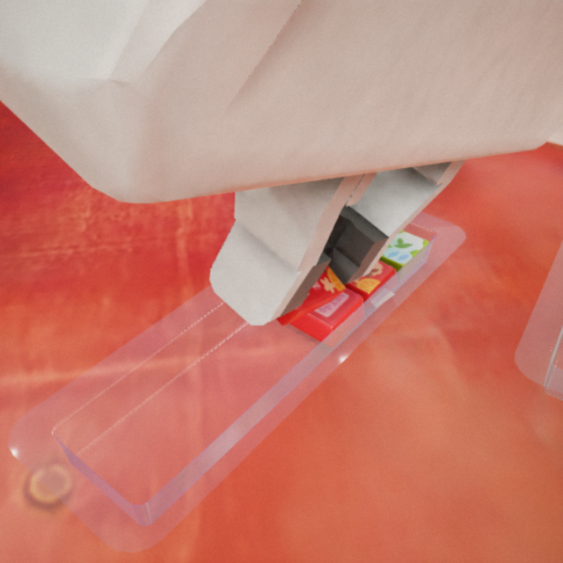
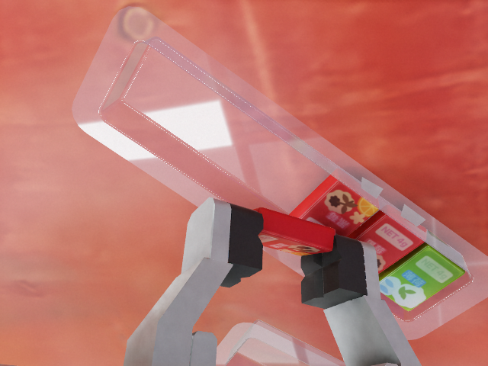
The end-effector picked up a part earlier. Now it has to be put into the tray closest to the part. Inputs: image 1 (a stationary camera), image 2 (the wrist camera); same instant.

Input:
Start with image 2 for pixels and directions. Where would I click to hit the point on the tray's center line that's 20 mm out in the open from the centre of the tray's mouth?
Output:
(279, 240)
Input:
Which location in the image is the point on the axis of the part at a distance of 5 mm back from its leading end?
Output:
(282, 238)
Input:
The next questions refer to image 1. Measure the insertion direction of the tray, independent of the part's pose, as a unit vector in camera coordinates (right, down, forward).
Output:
[-0.01, 0.78, 0.63]
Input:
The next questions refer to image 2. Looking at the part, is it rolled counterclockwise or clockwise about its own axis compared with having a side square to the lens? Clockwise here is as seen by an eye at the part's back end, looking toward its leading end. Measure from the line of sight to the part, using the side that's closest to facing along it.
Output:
Clockwise
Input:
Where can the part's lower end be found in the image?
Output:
(284, 221)
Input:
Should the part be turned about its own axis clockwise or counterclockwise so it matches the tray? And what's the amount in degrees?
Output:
1 degree counterclockwise
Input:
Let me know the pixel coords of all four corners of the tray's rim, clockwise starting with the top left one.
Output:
(138, 39), (476, 279), (407, 323), (97, 116)
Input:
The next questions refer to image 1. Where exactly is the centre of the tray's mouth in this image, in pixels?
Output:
(280, 314)
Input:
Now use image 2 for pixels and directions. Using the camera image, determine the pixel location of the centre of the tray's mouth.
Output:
(289, 198)
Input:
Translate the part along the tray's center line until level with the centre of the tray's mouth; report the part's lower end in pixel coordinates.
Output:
(288, 203)
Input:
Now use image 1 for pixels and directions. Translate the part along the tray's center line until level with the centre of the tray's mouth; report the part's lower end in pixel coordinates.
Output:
(287, 315)
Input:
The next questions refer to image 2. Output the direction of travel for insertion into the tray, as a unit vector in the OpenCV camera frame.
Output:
[0.21, -0.54, 0.82]
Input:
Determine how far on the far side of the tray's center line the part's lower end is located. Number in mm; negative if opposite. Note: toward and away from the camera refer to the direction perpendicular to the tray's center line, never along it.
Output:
1.9
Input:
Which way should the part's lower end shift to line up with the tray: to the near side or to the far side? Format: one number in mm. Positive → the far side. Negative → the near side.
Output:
-1.9
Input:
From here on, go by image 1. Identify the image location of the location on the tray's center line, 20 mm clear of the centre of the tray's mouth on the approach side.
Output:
(281, 252)
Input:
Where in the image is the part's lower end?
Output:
(287, 288)
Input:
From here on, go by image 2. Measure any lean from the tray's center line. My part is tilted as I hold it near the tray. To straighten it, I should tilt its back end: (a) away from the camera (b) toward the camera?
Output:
b
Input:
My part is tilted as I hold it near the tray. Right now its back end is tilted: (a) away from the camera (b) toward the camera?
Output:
a
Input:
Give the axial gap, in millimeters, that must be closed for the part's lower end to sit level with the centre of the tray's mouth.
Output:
9.0 mm
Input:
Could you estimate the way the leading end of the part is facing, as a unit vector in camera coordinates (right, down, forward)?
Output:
[0.16, -0.94, 0.31]
